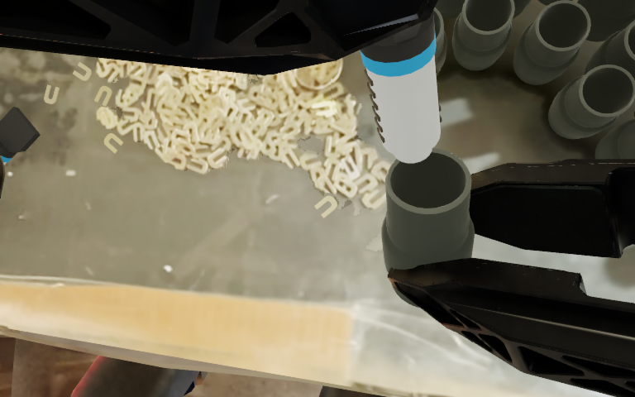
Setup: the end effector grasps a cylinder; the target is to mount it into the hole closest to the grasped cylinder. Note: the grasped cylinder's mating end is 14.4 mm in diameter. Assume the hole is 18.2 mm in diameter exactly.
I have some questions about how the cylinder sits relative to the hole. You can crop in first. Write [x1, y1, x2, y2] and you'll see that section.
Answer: [260, 0, 580, 320]
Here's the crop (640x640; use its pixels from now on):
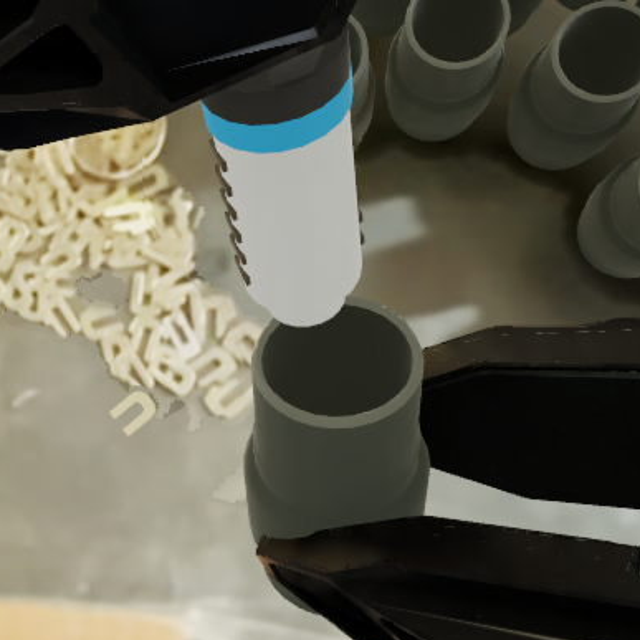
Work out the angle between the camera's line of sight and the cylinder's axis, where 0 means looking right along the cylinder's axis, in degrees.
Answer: 42.3 degrees
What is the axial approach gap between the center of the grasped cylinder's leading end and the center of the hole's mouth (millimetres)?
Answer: 1.8 mm
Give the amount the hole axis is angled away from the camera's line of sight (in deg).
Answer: 39.5 degrees
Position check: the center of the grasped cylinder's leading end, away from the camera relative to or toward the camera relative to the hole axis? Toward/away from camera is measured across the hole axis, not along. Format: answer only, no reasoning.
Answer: away
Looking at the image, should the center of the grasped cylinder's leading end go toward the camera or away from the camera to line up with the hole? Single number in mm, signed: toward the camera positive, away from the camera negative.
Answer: +8.4
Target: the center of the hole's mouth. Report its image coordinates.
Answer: [336, 355]
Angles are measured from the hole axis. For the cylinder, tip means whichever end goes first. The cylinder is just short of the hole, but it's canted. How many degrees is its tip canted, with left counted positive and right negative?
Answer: -3.7°
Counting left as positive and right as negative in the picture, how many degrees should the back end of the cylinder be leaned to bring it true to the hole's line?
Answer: -3.7°
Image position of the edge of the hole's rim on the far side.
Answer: [333, 300]
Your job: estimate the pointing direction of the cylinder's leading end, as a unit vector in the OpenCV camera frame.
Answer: [0.24, 0.59, 0.77]
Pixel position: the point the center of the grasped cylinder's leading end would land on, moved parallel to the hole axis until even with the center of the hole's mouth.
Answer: [306, 306]
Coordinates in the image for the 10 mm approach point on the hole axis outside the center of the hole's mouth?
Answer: [335, 300]
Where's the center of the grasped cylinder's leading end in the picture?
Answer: [305, 296]
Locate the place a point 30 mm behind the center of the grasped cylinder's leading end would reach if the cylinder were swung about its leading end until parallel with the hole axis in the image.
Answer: [296, 102]
